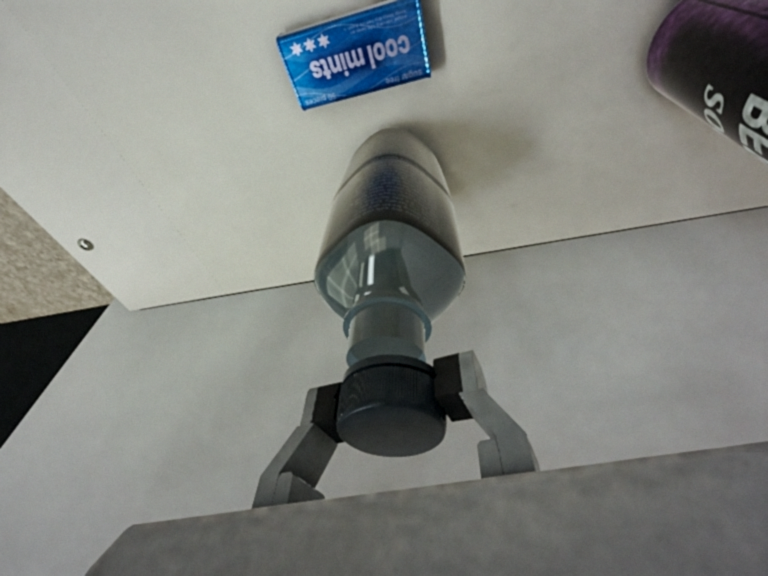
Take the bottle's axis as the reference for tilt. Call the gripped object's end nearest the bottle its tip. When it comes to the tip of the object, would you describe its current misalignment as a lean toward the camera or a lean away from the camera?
Away
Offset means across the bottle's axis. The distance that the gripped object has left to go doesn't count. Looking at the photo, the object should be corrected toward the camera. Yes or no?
No
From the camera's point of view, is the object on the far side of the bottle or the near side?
The near side
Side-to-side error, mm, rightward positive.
3.0 mm
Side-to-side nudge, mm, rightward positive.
-3.0 mm
